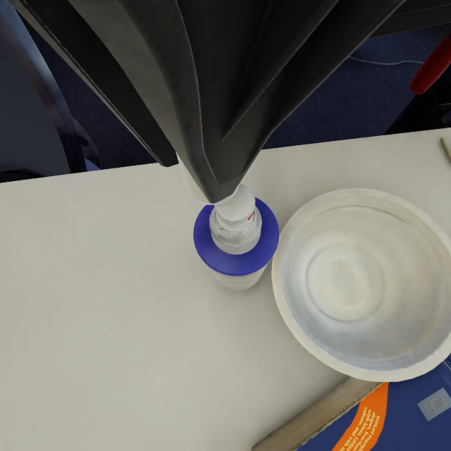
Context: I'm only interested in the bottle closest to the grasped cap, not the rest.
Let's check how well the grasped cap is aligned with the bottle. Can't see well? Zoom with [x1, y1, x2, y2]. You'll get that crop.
[160, 150, 300, 290]
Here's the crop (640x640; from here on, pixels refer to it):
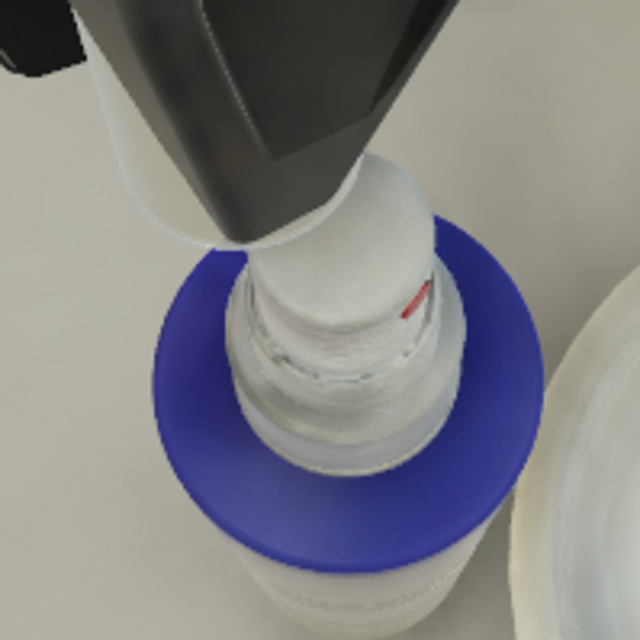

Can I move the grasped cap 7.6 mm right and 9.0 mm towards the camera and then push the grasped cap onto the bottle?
Not yet. Tilt the grasped cap's top 8° towards the camera, pivoting on its lower end. Then make that move, and push it straight on.

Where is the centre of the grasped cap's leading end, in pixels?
(240, 143)

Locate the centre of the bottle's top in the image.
(339, 231)

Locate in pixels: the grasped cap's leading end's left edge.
(119, 160)

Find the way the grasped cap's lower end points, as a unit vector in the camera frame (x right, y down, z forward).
[0.04, 0.42, 0.91]

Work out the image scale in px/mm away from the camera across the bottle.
10.3

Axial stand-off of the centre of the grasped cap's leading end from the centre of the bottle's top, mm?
2.7 mm

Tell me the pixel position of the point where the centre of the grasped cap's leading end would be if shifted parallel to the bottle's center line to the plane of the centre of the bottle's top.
(243, 156)
